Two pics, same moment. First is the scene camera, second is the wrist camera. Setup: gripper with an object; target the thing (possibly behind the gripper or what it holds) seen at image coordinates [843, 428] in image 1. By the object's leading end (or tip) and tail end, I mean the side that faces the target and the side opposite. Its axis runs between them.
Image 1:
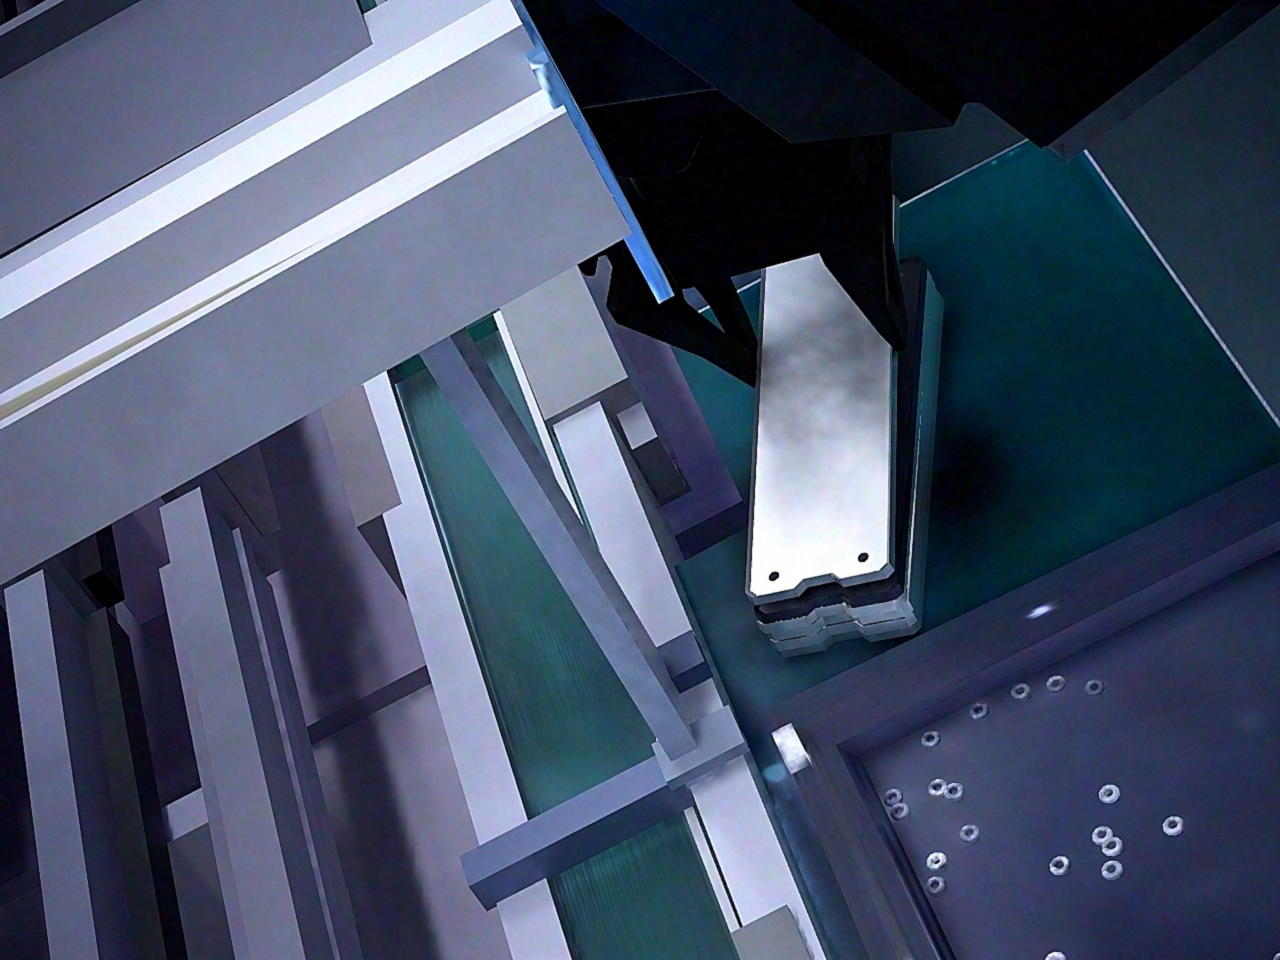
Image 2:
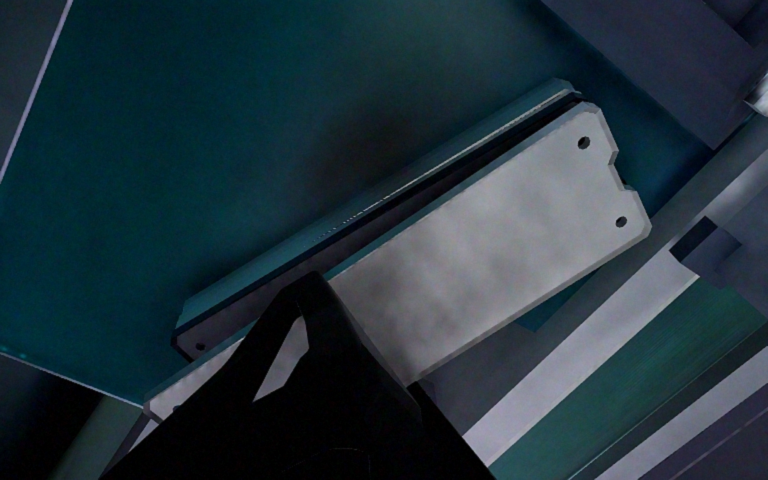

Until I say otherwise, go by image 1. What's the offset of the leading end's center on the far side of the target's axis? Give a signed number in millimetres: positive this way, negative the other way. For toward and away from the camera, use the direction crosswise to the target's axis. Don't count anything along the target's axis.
-0.5
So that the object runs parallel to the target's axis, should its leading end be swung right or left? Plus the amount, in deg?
Left, 5 deg
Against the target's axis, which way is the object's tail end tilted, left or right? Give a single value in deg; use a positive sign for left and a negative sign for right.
5
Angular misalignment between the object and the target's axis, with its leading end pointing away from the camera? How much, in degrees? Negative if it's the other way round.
7
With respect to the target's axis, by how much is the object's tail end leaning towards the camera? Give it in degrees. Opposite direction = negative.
7
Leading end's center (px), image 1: (827, 393)
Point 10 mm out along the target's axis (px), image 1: (833, 409)
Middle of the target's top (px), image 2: (394, 281)
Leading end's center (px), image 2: (396, 311)
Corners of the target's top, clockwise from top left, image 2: (164, 339), (583, 89), (643, 218), (256, 420)
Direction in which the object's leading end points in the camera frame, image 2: [-0.18, -0.45, 0.87]
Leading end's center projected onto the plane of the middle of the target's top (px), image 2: (393, 279)
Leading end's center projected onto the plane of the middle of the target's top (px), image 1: (845, 428)
